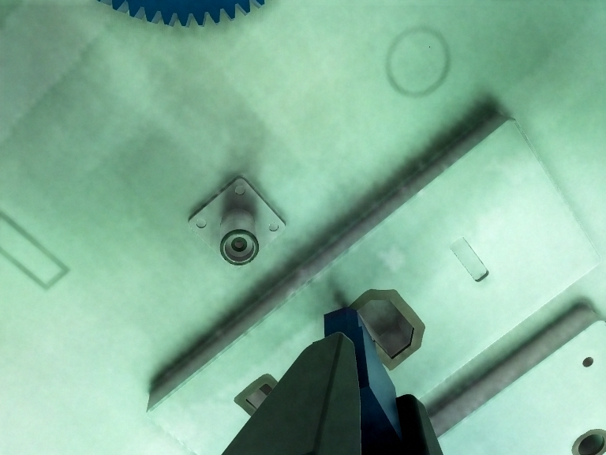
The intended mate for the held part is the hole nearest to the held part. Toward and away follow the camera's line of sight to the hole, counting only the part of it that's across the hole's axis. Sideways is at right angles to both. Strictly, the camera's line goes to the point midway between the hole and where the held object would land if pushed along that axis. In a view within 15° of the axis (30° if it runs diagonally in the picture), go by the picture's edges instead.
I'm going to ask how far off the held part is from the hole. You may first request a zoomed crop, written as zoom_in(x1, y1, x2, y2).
zoom_in(230, 205, 480, 455)
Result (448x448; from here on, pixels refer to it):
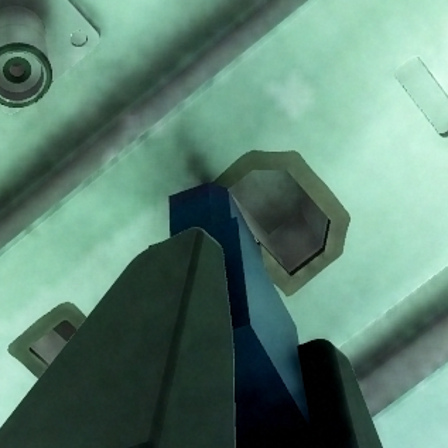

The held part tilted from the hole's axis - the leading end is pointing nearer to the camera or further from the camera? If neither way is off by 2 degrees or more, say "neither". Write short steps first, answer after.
Leading end at (218, 229)
20 mm back along its center line: (230, 349)
If it were straight, that would be at (259, 321)
The difference has a component of 16.0 px further from the camera
At about 6.91 px/mm, that's 16.0 / 6.91 = 2.3 mm
Its tail end leans asin(2.3 / 20) = 7° that way, so its leading end points nearer to the camera
Answer: nearer

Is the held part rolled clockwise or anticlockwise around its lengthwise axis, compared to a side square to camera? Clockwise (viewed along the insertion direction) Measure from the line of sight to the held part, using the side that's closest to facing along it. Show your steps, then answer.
Across its leading end, its midline runs from (192, 238) to (245, 220)
Square to the camera, that would run from (190, 231) to (247, 227)
So it's rolled about 18° anticlockwise
Answer: anticlockwise

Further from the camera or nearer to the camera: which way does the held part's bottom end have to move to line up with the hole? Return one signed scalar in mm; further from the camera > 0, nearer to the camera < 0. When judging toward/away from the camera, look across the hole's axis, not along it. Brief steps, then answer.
Leading end at (218, 229), hole at (283, 217)
Gap along the axis ≈ 5.6 mm
Pushed straight in, it lands at (209, 208)
Its miss has a component of 41.5 px nearer to the camera
Scale that way ≈ 5.92 px/mm
Offset = 41.5 / 5.92 = 7.0 mm
Answer: 7.0

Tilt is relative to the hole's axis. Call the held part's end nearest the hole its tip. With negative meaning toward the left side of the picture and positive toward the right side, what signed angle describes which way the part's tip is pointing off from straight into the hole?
+13°

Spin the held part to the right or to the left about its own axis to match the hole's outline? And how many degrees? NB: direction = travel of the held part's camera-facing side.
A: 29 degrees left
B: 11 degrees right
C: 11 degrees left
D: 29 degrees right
C

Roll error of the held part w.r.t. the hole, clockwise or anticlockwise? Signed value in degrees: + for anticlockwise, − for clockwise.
-11

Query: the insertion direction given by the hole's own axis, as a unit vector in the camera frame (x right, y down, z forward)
[-0.14, -0.34, 0.93]

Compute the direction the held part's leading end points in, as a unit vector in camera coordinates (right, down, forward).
[0.01, -0.52, 0.85]

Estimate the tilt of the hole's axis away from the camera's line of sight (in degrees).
36

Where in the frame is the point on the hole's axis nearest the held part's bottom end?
(295, 238)
